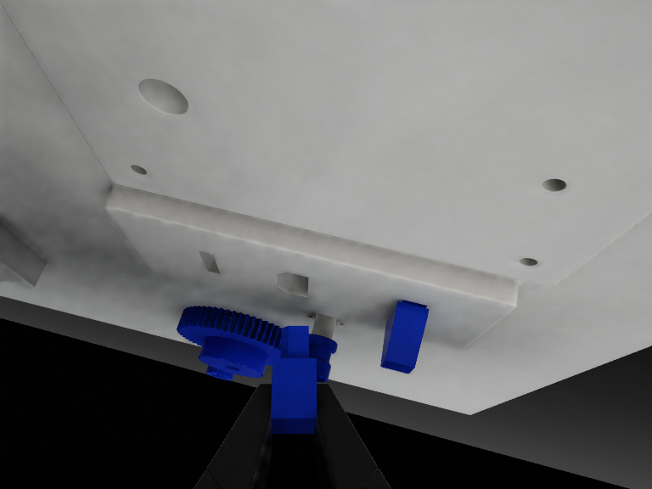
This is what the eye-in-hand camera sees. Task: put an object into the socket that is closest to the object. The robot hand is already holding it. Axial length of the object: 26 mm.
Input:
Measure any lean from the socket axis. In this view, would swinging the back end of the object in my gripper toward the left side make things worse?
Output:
No
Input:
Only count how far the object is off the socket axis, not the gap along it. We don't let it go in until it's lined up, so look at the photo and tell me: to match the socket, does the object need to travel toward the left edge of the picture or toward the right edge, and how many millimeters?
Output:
Toward the left edge, 5.0 mm
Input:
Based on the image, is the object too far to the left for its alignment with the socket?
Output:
No
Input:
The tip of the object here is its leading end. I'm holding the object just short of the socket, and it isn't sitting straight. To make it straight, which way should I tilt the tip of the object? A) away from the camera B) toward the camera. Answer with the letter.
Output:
B
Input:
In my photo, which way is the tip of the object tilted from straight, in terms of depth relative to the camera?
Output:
Away from the camera
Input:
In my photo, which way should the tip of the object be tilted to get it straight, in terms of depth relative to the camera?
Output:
Toward the camera
